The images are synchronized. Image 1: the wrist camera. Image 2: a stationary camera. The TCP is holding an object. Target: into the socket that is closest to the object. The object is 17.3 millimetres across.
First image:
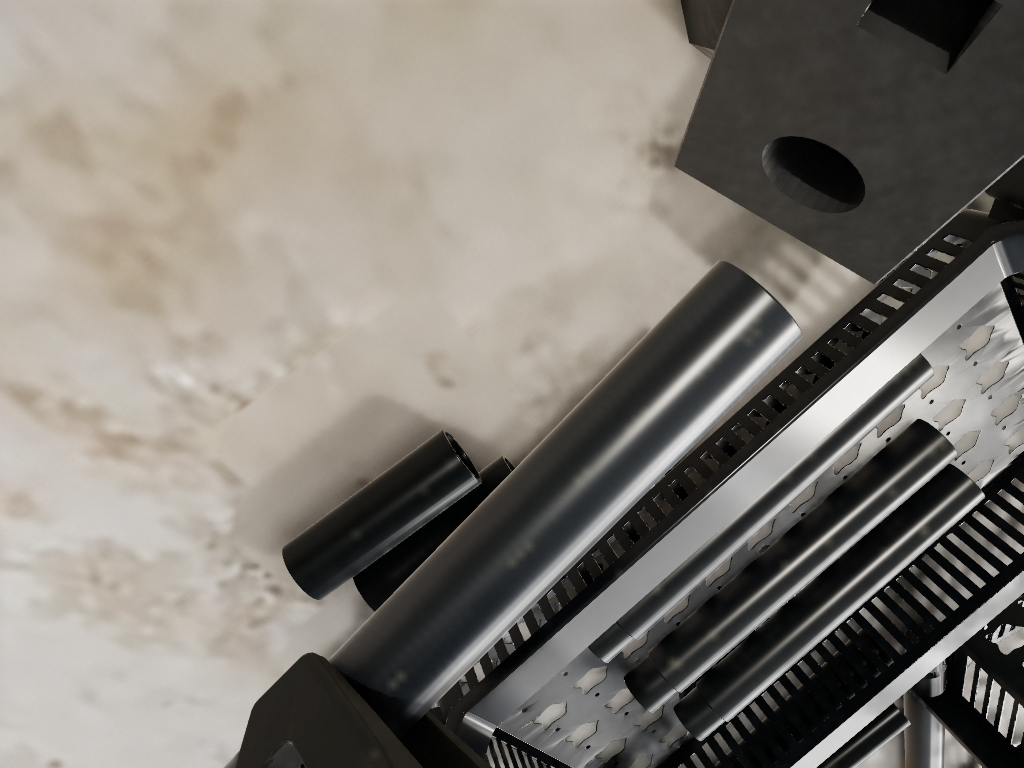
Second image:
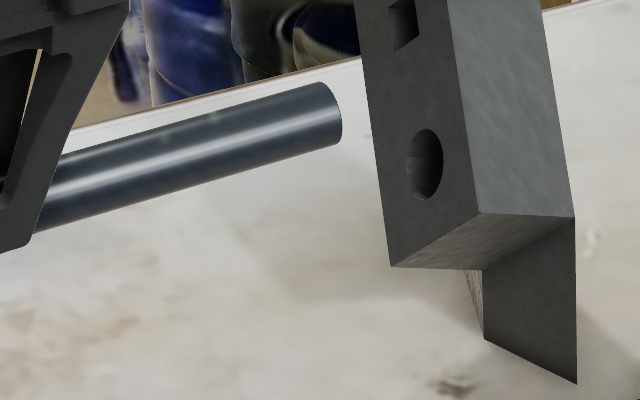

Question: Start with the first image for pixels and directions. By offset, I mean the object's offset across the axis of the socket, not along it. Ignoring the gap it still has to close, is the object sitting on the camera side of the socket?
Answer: Yes
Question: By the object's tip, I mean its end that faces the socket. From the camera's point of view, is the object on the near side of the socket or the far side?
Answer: The near side.
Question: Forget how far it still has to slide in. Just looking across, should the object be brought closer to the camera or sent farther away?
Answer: farther away
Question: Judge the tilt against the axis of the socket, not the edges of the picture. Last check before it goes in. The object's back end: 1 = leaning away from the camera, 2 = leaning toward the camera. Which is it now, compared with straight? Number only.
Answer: 1
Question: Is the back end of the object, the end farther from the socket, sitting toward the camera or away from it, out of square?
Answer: Away from it
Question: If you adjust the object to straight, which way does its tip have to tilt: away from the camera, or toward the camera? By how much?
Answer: Away from the camera, 15 degrees
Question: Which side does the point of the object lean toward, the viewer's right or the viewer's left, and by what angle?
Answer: The viewer's right, 12°
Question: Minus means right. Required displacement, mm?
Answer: 3.7 mm
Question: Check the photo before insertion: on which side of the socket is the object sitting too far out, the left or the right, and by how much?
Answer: The right, 3.7 mm
